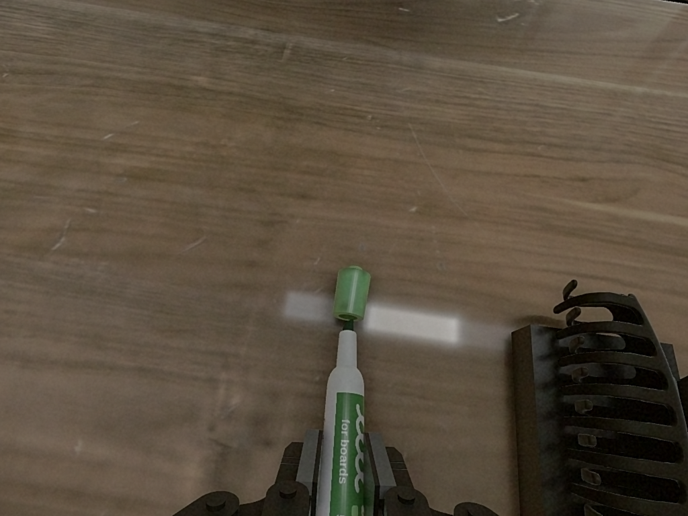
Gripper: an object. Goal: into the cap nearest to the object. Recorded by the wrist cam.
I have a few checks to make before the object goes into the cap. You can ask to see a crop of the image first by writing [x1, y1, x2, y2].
[320, 280, 420, 380]
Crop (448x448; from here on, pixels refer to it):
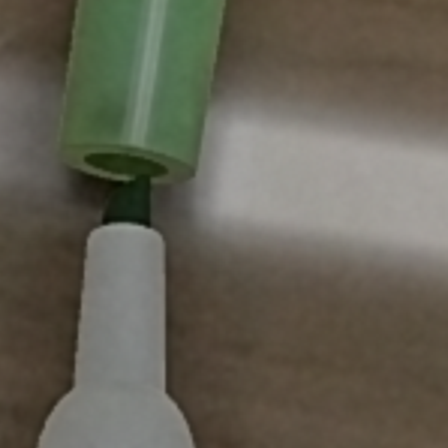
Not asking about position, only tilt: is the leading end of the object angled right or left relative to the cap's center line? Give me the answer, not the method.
Left
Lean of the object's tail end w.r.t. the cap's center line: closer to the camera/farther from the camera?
Closer
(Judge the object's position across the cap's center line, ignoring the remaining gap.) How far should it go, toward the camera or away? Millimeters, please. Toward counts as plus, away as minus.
-5.3 mm
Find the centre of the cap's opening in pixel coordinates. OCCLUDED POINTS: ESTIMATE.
(126, 165)
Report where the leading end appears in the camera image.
(136, 176)
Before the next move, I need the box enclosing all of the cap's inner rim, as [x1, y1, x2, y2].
[83, 152, 168, 177]
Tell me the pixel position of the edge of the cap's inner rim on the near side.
(127, 154)
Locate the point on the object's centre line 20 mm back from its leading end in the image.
(128, 362)
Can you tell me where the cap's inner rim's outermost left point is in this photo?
(83, 158)
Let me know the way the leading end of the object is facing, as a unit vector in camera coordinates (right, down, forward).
[0.05, -0.85, 0.53]
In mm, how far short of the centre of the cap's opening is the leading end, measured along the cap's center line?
2.3 mm
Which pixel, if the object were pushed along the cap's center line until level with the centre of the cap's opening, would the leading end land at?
(139, 155)
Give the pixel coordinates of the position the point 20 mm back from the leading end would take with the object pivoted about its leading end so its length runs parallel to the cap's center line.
(108, 366)
